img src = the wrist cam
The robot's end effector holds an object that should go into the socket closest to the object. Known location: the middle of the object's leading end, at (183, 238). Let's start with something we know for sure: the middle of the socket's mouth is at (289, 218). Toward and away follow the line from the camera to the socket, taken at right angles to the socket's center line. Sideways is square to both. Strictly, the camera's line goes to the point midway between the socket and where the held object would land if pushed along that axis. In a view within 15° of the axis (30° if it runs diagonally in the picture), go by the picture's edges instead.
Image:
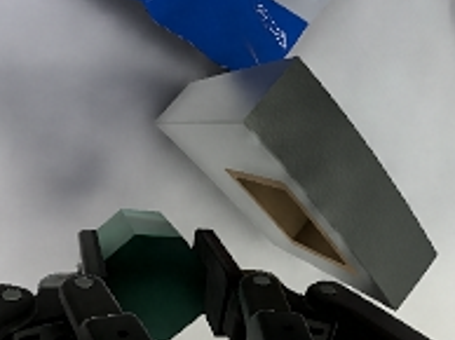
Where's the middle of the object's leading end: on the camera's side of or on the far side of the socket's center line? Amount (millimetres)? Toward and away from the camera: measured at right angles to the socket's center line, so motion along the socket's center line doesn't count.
Unclear from this view: somewhere between 32 mm to the camera's side and 13 mm to the camera's side. I'd look again from closer, or from another side.

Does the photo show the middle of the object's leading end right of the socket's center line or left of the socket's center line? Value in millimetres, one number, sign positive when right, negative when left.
-25

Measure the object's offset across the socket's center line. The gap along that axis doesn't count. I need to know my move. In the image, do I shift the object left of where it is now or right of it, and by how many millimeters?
Right of it, 25 mm

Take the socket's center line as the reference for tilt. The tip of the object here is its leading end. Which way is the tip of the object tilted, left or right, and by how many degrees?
Right, 8 degrees

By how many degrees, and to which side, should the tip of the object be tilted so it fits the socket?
8° to the left

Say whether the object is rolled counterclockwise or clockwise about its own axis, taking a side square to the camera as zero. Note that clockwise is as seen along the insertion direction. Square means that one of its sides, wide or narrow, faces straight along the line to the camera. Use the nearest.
Clockwise

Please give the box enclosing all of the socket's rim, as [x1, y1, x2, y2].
[234, 176, 348, 267]

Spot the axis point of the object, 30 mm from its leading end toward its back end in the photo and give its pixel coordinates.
(118, 291)

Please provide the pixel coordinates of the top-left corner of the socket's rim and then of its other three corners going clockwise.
(234, 176), (285, 190), (348, 267), (292, 240)

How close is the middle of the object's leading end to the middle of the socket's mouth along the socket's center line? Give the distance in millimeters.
36 mm

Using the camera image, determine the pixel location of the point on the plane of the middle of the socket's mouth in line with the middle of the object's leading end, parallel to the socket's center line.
(248, 164)

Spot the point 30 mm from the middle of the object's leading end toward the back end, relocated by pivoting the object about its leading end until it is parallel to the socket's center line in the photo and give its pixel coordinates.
(126, 300)

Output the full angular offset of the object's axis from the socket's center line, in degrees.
8°
